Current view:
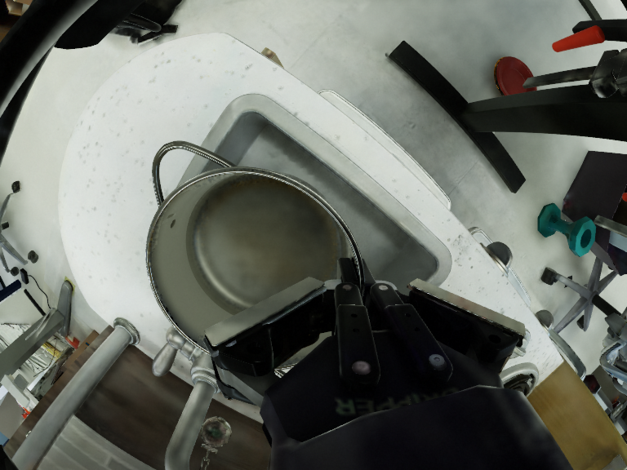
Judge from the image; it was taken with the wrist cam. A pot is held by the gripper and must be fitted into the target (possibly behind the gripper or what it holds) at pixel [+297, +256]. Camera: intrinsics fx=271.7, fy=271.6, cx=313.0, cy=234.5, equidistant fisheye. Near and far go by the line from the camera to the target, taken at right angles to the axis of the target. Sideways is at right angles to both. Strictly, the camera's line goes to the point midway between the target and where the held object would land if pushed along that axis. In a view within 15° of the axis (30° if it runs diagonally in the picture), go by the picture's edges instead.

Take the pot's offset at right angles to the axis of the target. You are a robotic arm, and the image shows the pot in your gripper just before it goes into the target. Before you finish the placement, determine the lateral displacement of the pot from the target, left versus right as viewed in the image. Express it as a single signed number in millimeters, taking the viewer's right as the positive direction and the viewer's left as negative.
-25.4 mm
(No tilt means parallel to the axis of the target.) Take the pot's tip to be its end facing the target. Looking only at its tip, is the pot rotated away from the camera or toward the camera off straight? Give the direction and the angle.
Away from the camera, 2°
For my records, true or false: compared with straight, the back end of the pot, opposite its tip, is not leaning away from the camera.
True
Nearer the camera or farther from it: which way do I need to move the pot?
Farther from it.
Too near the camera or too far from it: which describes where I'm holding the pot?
Too near the camera.
